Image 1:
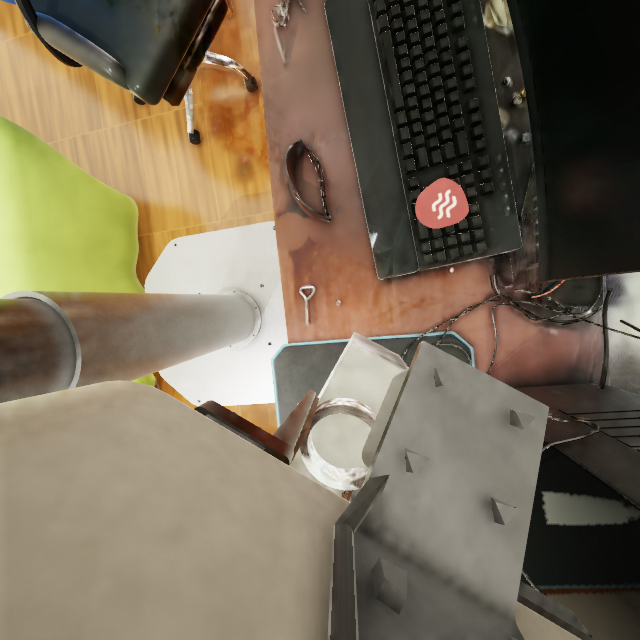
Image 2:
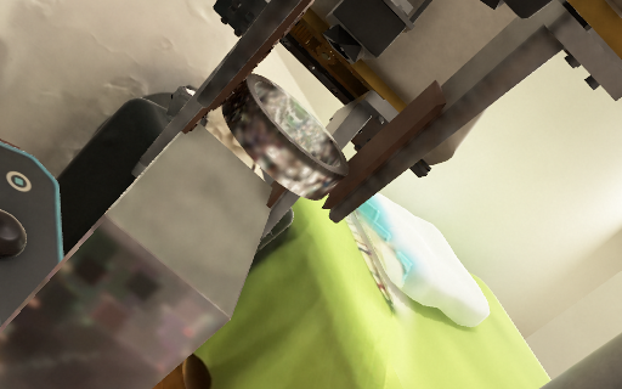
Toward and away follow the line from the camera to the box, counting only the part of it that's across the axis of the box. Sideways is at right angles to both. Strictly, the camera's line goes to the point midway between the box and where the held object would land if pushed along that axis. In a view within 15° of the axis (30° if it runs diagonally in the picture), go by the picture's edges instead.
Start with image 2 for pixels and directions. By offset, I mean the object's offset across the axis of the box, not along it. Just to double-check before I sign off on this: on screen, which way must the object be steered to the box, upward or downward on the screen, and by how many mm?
Upward, 3.0 mm

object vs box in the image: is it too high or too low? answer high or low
low

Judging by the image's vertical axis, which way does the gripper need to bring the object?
Up

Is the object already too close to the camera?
Yes
